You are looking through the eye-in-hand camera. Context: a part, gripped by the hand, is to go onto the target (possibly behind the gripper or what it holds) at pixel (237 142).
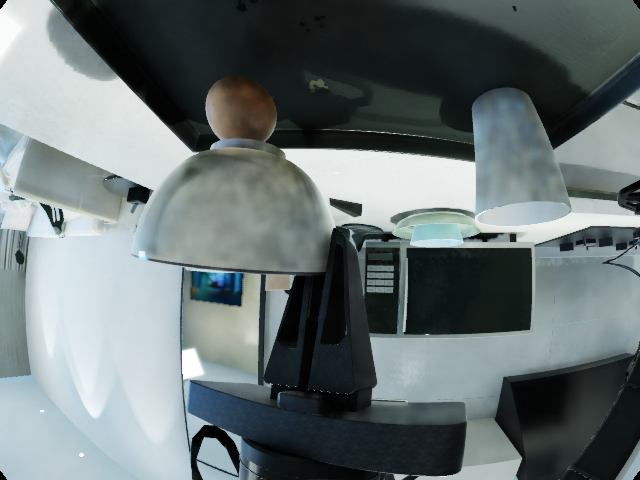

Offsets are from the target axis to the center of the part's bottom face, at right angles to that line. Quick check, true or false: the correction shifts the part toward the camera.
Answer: False
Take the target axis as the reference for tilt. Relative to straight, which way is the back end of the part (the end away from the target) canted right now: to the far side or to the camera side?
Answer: Far side
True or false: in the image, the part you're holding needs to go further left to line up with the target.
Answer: True
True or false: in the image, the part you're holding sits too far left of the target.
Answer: False
